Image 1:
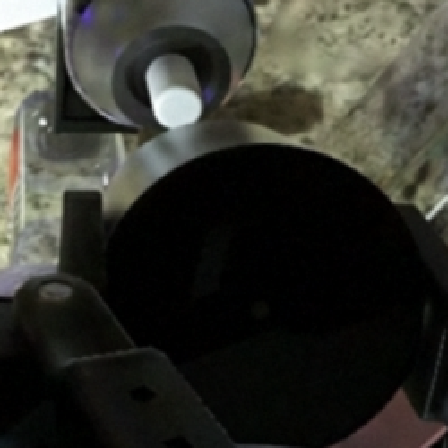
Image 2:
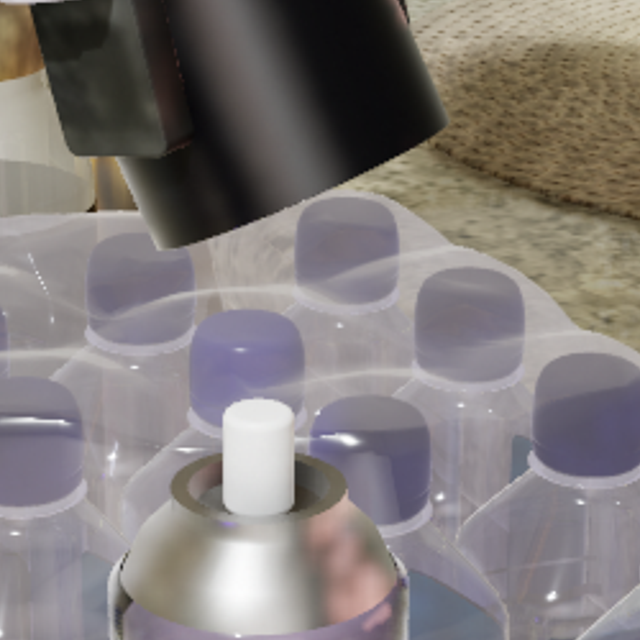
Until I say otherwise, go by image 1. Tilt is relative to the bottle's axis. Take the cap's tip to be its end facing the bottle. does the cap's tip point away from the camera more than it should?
yes
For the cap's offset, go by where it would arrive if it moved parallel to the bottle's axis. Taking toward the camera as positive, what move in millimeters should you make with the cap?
7.9 mm
